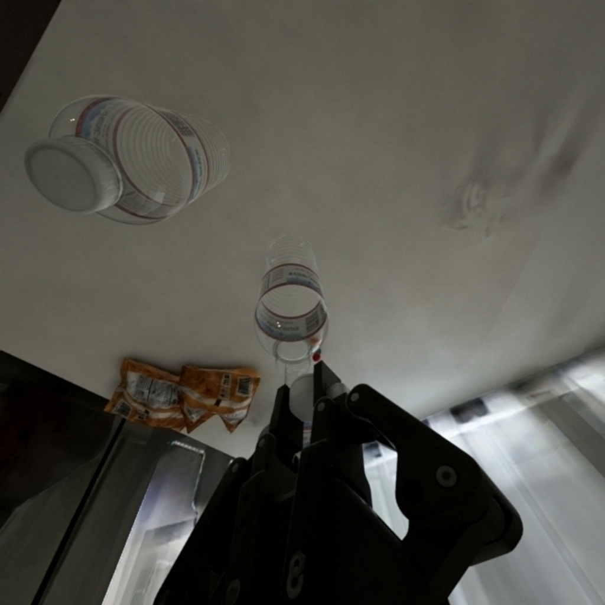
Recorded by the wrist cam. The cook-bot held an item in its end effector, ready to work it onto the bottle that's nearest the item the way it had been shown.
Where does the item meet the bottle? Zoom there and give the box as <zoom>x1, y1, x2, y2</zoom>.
<zoom>240, 340, 350, 450</zoom>
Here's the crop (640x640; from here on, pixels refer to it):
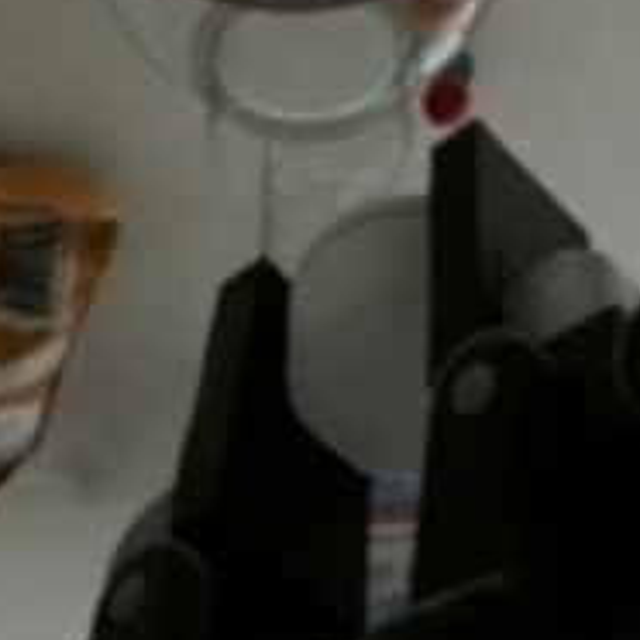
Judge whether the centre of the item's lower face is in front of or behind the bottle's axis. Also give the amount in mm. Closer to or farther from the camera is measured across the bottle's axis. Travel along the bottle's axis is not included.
Behind, 12.4 mm
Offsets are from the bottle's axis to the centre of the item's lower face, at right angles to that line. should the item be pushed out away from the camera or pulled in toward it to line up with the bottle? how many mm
pulled in toward the camera, 12.4 mm
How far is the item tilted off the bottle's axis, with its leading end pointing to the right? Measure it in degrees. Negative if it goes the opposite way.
+3
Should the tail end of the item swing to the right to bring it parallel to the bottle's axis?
Yes
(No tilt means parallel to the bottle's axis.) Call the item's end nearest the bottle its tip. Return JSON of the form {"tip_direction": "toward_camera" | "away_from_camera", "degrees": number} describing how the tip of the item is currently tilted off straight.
{"tip_direction": "away_from_camera", "degrees": 11}
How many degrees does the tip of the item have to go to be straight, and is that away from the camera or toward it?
11°, toward the camera
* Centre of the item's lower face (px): x=412, y=292
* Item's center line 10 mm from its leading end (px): x=414, y=357
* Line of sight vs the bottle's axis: 45°
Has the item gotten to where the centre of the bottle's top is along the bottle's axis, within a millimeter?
No
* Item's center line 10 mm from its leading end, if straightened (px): x=419, y=369
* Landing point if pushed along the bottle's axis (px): x=396, y=126
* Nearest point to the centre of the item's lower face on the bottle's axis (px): x=311, y=229
